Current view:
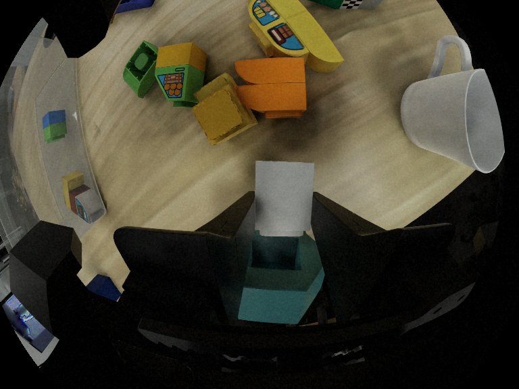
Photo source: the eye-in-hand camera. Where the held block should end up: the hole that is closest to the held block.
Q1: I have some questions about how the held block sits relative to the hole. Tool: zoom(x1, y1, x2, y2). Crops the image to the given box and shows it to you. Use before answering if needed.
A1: zoom(190, 120, 360, 290)
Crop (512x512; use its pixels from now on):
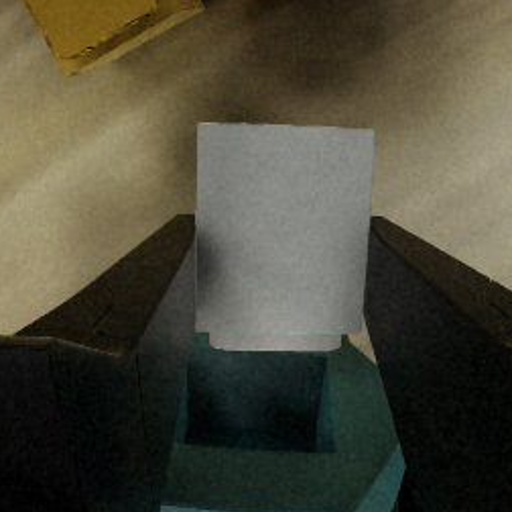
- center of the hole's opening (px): (252, 396)
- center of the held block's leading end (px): (271, 328)
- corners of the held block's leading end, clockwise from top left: (212, 307), (322, 309), (343, 352), (208, 350)
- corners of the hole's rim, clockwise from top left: (186, 347), (326, 356), (335, 453), (161, 441)
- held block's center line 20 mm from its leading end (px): (276, 237)
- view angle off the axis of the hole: 52°
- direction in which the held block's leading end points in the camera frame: [-0.02, 0.98, 0.18]
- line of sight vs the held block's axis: 70°
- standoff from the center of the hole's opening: 15.9 mm
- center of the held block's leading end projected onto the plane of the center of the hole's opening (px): (267, 386)
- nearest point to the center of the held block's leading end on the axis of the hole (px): (256, 336)
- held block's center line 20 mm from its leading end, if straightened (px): (277, 242)
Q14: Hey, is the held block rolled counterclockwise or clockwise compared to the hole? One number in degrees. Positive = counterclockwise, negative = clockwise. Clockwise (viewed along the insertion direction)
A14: 5
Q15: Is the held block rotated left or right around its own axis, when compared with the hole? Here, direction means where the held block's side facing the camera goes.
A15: right
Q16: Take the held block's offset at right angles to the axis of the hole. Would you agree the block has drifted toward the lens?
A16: No
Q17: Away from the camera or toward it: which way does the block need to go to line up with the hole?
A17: toward
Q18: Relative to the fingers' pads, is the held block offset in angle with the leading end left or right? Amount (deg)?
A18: left, 1°
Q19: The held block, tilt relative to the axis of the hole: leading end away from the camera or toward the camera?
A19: toward
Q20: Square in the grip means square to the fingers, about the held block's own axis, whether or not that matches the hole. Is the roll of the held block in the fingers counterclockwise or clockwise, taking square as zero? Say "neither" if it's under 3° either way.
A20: neither
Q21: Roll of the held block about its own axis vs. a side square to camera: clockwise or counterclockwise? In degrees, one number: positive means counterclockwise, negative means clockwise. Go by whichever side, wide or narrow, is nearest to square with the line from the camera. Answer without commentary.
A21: 5
